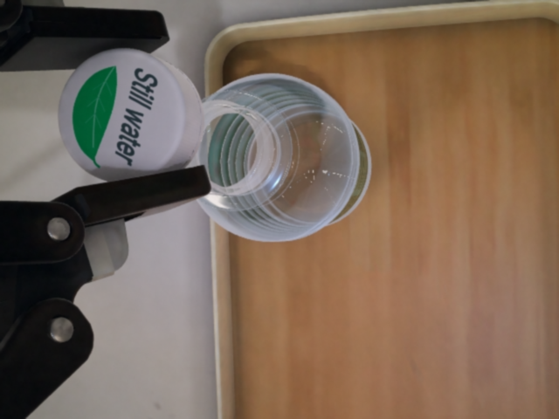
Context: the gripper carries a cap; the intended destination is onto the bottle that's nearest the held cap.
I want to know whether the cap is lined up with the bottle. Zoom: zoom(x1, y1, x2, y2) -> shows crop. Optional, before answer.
zoom(0, 0, 310, 310)
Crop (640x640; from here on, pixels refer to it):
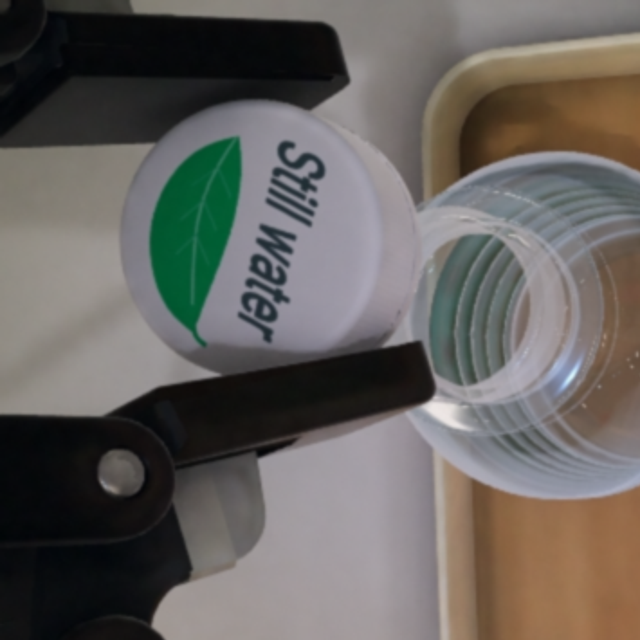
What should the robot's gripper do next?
Swing the cap's back end 3 deg farther from the camera, pivoting on its leading end. Shift the cap 2.2 mm down in the image and 17.8 mm closer to the camera. Then slide it straight on.
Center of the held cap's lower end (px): x=294, y=251
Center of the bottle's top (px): x=446, y=304
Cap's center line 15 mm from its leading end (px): x=247, y=238
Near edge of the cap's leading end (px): x=419, y=280
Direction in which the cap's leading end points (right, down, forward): [0.15, -0.03, 0.99]
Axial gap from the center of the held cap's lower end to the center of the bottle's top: 9.3 mm
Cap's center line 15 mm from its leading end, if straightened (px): x=241, y=239
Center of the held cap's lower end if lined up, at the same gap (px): x=424, y=299
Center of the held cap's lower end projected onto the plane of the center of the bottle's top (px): x=322, y=258
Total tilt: 3 deg
